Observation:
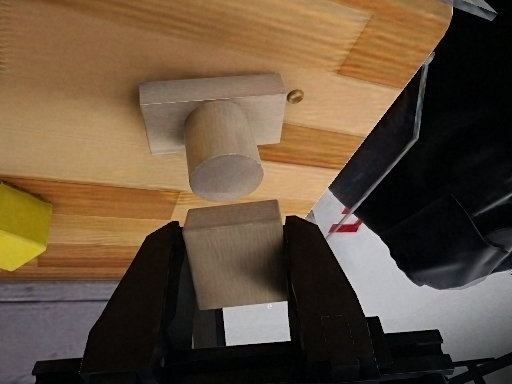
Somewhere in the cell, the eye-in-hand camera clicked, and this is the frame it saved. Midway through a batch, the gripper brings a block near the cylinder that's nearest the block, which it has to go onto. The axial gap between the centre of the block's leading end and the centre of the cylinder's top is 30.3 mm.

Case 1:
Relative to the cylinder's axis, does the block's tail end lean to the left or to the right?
Left
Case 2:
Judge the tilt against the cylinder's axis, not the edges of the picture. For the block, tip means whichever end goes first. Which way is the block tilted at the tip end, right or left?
Right
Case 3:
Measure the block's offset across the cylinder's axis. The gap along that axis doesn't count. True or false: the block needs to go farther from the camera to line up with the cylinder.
True
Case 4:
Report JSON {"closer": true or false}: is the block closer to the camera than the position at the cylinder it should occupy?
{"closer": true}
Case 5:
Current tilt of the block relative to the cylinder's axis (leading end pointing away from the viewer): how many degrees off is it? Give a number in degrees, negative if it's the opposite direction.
29
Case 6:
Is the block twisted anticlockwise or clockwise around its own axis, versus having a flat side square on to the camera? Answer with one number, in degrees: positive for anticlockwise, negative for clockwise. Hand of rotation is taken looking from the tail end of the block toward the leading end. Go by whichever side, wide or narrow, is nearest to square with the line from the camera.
9
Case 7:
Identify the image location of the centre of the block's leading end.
(238, 243)
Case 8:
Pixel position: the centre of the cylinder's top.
(227, 180)
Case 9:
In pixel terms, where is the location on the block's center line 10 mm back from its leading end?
(238, 259)
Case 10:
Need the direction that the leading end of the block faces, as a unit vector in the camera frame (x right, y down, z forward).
[-0.02, -0.40, 0.91]
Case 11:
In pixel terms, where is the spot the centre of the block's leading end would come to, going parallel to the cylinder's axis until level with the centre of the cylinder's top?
(226, 176)
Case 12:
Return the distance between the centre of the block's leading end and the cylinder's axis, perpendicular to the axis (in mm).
2.4 mm
